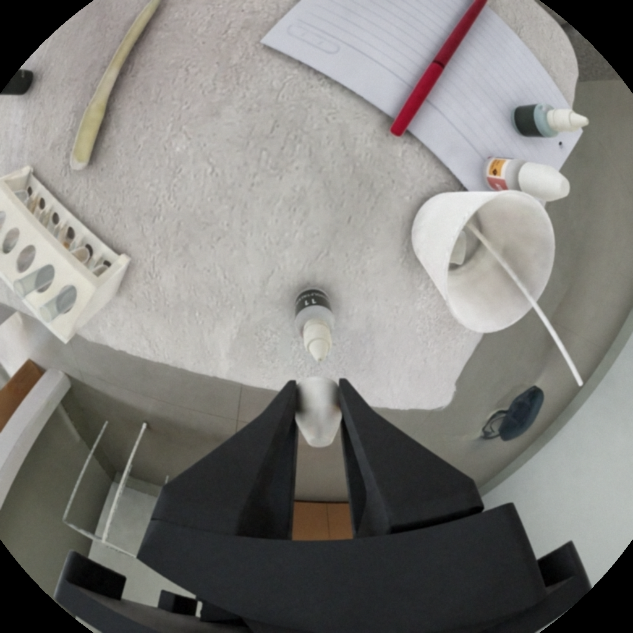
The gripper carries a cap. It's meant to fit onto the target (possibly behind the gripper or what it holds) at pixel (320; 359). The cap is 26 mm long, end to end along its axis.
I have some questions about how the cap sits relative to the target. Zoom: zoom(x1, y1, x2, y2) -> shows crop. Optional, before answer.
zoom(250, 310, 390, 450)
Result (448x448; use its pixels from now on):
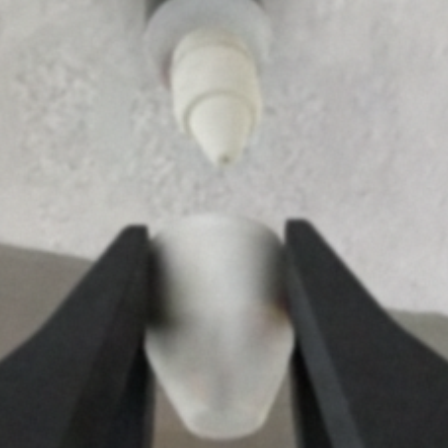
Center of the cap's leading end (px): (214, 258)
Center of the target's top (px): (225, 160)
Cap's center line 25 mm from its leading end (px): (224, 420)
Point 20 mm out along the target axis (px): (236, 263)
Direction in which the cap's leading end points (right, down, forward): [-0.05, -0.57, 0.82]
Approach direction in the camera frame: [-0.05, -0.51, 0.86]
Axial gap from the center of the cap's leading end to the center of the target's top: 12.4 mm
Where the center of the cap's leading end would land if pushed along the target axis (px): (209, 197)

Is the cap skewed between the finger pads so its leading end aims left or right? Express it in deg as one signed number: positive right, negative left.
-2

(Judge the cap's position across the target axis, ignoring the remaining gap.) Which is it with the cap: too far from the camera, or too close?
Too far from the camera, 6.9 mm.

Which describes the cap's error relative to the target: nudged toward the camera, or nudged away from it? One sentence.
It's nudged away from the camera.

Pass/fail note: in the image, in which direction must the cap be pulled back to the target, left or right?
Right

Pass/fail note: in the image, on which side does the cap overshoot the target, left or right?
Left

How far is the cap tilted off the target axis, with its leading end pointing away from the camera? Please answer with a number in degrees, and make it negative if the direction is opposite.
-4

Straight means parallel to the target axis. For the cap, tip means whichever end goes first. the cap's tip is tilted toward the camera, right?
yes

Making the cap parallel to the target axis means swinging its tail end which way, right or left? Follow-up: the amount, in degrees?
0 degrees

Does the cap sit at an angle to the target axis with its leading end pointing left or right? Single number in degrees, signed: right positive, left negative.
0
